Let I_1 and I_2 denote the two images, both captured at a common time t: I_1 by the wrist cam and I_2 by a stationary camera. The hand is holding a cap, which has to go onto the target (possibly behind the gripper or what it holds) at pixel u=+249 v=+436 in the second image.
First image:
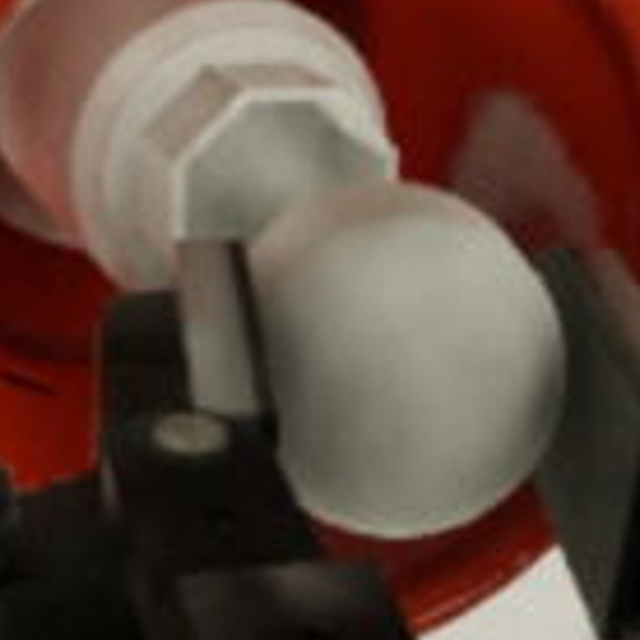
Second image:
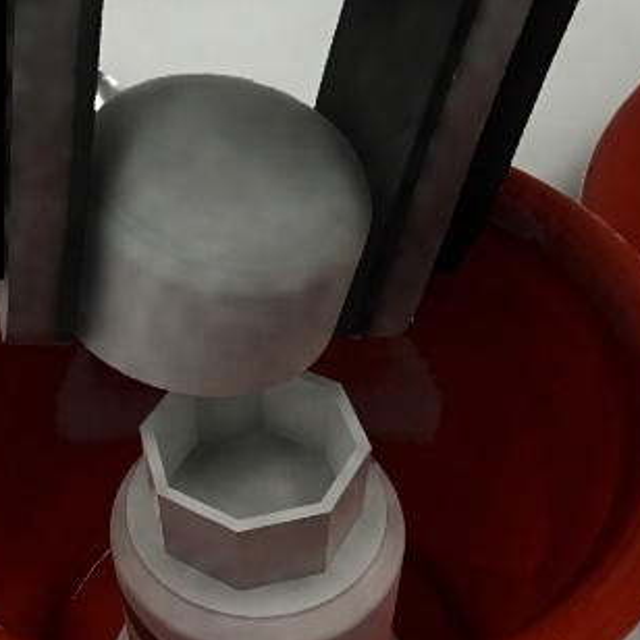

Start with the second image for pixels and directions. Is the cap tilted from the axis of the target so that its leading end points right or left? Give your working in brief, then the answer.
Leading end at [193, 276]
10 mm back along its center line: [214, 207]
If it were straight, that would be at [187, 199]
The difference has a component of 26.8 px right
At about 10.08 px/mm, that's 26.8 / 10.08 = 2.7 mm
Its rear end leans asin(2.7 / 10) = 16° that way, so its leading end points left
Final answer: left
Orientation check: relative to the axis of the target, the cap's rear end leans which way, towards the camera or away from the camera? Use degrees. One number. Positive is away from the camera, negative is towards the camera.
-6
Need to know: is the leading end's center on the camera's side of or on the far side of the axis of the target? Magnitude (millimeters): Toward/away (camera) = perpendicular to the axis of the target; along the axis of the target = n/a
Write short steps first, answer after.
The second image: leading end at [193, 276], target at [249, 436]
The first image: leading end at [380, 346], target at [288, 205]
Let g be the gap along the axis, d the offset away from the second image's camera, and s the offset to the right in the second image
s ≈ -5.5 mm
In the second image it looks 17.4 mm out along the axis: 0.64 g + 0.77 d + 0.03 s = 17.4
In the first image it looks 5.1 mm across the axis (down is positive): 0.9 d + 0.43 s = 5.1
Solving: g = 17.5 mm, d = 8.3 mm
Final answer: far side, 8.3 mm
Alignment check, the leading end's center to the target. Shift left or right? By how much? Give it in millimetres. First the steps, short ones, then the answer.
Leading end at [193, 276], target at [249, 436]
Gap along the axis ≈ 17.5 mm
Pushed straight on, it lands at [201, 386]
Its miss has a component of 46.5 px left
Scale that way ≈ 8.49 px/mm
Offset = 46.5 / 8.49 = 5.5 mm
Final answer: right, 5.5 mm
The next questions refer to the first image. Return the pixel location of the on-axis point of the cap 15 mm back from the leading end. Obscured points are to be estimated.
[409, 382]
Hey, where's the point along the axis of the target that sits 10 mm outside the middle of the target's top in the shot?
[324, 233]
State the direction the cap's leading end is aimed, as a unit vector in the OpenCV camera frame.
[0.05, -0.11, 0.99]
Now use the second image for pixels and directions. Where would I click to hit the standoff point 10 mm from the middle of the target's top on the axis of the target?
[248, 376]
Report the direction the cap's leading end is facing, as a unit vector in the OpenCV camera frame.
[-0.14, 0.57, 0.81]
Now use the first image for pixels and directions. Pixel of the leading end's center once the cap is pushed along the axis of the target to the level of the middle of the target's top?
[314, 288]
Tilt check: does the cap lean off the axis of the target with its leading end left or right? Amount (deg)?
right, 14 degrees
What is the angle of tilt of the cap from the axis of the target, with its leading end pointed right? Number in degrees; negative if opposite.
14
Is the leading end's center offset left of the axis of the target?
no
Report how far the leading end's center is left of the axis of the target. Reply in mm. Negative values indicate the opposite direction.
-3.5
